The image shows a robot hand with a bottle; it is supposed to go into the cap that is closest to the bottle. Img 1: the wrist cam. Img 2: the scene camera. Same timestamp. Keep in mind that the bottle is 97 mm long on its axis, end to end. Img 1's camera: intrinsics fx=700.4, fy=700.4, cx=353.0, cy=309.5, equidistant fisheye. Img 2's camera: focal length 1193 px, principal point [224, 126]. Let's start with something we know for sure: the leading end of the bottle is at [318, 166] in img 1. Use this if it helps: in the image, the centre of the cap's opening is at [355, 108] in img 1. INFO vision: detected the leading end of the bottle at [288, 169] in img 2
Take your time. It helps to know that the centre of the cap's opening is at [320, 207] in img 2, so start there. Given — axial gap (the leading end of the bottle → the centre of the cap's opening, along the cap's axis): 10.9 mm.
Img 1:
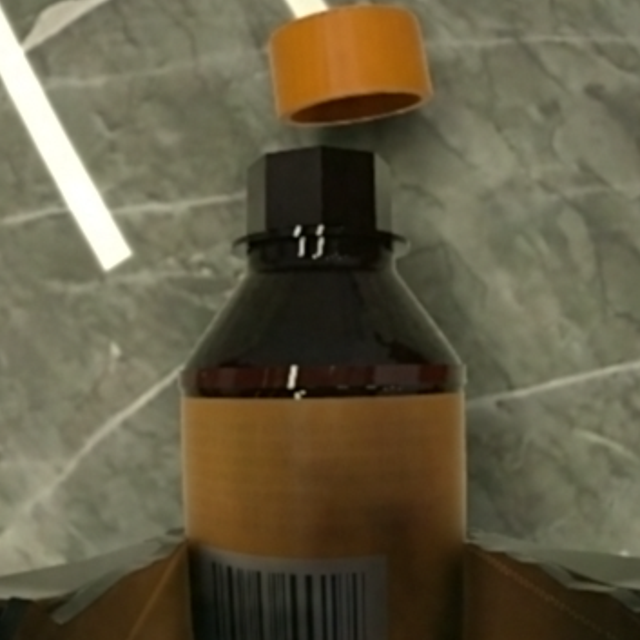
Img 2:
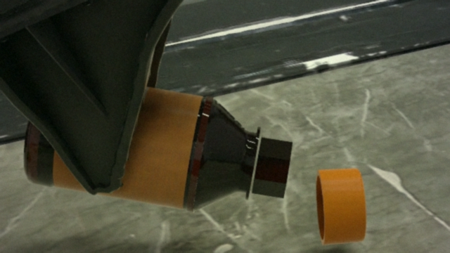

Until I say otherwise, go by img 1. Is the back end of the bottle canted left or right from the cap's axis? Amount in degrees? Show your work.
Leading end at [318, 166]
50 mm back along its center line: [324, 482]
If it were straight, that would be at [365, 464]
The difference has a component of 39.7 px left
At about 6.18 px/mm, that's 39.7 / 6.18 = 6.4 mm
Its back end leans asin(6.4 / 50) = 7° that way, so its leading end points right
=> Left, 7°
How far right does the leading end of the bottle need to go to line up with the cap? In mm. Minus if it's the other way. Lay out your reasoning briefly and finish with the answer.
Leading end at [318, 166], cap at [355, 108]
Gap along the axis ≈ 10.9 mm
Pushed straight in, it lands at [308, 101]
Its miss has a component of 44.9 px left
Scale that way ≈ 5.85 px/mm
Offset = 44.9 / 5.85 = 7.7 mm
=> 7.7
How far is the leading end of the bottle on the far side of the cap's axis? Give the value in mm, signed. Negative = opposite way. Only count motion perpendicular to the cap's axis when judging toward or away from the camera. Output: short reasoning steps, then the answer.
Img 1: leading end at [318, 166], cap at [355, 108]
Img 2: leading end at [288, 169], cap at [320, 207]
Let g be the gap along the axis, d the offset away from img 1's camera, and s the offset to the right in img 1
s ≈ -7.7 mm
In img 1 it looks 8.3 mm out along the axis: 0.98 g + 0.18 d + 0.01 s = 8.3
In img 2 it looks -15.1 mm across the axis (down is positive): 0.9 d + 0.44 s = -15.1
Solving: g = 10.9 mm, d = -13.0 mm
=> -13.0
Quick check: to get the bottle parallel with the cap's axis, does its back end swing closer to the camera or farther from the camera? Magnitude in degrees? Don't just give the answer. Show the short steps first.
If it were straight, the bottle would be seen about 84° from end-on
It's seen about 73° from end-on
Its back end leans 84 - 73 = 11° closer to the camera, so its leading end points farther from the camera
=> Farther, 11°
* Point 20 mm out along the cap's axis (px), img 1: [372, 217]
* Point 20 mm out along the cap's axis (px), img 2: [267, 210]
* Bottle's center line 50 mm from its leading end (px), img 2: [157, 146]
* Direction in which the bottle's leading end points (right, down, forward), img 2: [0.98, 0.17, -0.02]
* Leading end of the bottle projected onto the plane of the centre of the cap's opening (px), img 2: [317, 167]
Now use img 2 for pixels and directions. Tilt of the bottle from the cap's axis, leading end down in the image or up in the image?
Down
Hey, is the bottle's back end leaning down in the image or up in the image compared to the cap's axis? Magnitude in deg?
Up, 14°
